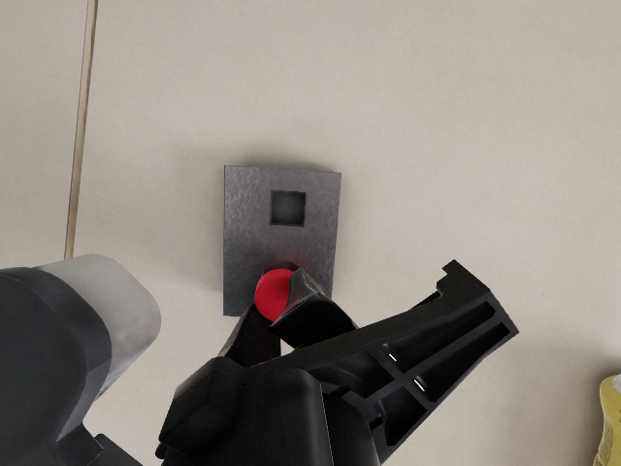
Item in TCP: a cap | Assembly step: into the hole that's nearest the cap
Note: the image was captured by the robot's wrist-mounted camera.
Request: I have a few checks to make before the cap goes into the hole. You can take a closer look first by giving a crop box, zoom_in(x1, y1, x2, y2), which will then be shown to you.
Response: zoom_in(230, 240, 330, 340)
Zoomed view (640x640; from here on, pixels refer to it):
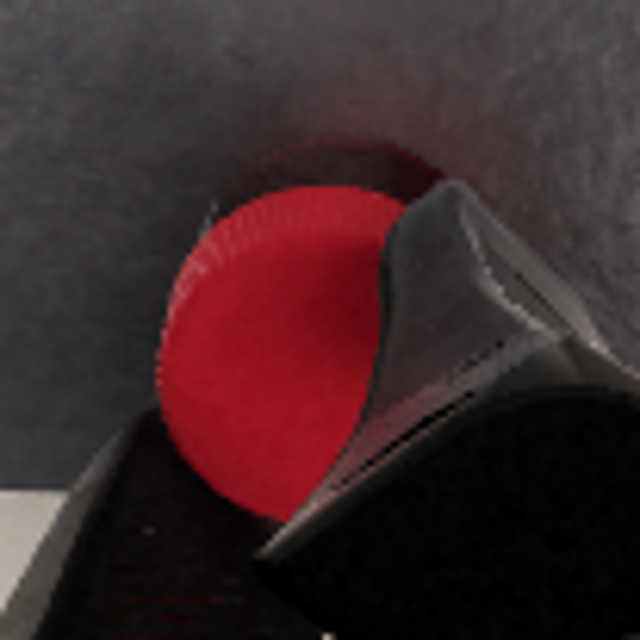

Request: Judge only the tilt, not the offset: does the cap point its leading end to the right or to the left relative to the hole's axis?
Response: left

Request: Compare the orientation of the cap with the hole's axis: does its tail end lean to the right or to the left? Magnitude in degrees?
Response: right, 7 degrees

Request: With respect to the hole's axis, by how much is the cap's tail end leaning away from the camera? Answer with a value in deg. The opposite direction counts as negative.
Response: 4

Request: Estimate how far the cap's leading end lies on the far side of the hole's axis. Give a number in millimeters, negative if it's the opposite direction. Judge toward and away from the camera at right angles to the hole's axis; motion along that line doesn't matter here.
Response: 0
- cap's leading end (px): (327, 329)
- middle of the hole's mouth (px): (344, 281)
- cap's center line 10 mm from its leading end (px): (322, 381)
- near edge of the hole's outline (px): (392, 145)
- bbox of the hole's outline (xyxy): [194, 136, 495, 422]
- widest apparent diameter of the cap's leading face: 315 px
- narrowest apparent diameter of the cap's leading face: 280 px
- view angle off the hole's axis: 22 degrees
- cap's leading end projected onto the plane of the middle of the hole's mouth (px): (342, 285)
